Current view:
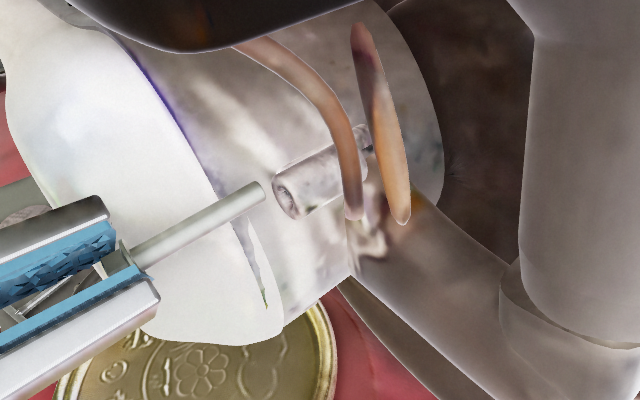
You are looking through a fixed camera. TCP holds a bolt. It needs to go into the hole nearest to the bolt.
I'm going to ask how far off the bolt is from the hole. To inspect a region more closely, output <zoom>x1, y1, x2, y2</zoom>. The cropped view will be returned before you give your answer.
<zoom>140, 100, 320, 280</zoom>
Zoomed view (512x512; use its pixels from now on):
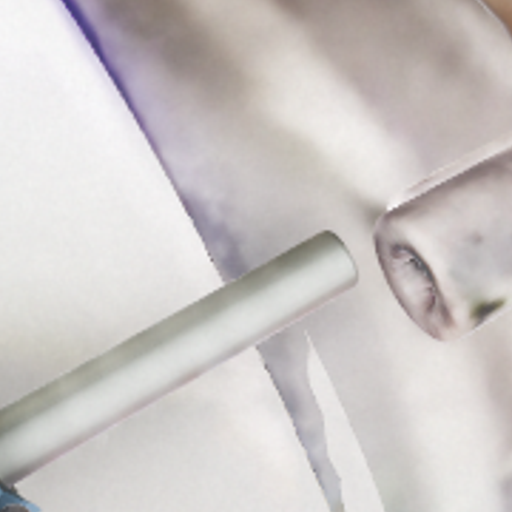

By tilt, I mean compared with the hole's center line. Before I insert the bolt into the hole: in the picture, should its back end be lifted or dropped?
Lifted

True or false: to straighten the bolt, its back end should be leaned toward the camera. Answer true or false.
true

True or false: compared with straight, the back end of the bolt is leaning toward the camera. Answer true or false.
false

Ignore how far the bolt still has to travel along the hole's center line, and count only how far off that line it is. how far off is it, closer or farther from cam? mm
closer, 5.9 mm
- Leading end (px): (345, 255)
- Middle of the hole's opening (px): (413, 281)
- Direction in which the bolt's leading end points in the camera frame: [0.80, -0.49, 0.35]

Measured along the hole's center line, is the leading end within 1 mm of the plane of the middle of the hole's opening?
No
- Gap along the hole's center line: 7.1 mm
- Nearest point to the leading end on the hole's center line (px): (354, 313)
